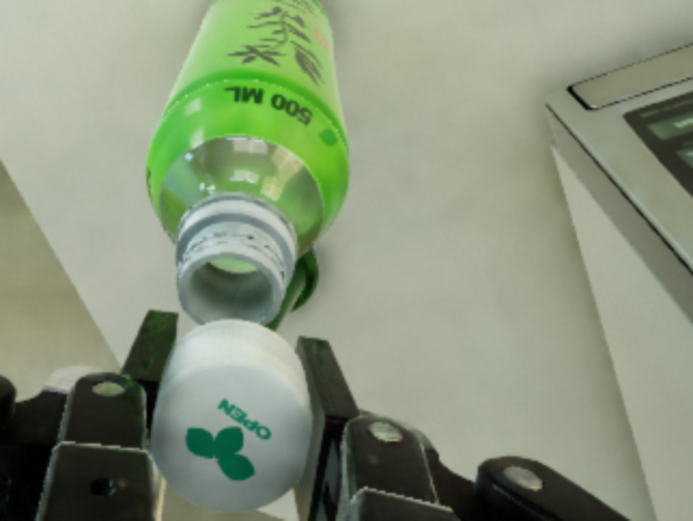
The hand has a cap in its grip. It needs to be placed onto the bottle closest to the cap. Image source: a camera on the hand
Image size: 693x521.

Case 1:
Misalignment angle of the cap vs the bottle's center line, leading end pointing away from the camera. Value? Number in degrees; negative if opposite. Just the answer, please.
20
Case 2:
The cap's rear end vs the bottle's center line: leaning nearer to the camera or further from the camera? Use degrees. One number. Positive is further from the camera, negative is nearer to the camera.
-20
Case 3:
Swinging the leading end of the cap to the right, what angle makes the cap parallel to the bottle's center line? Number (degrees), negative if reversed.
2
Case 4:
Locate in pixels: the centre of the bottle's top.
[229, 295]
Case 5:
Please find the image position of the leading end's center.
[232, 388]
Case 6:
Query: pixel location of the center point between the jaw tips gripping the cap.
[231, 369]
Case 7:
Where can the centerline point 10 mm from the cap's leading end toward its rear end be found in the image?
[231, 415]
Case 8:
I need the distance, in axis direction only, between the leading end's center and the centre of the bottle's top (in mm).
26.7
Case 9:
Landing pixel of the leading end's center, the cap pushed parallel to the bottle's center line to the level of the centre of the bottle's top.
[242, 298]
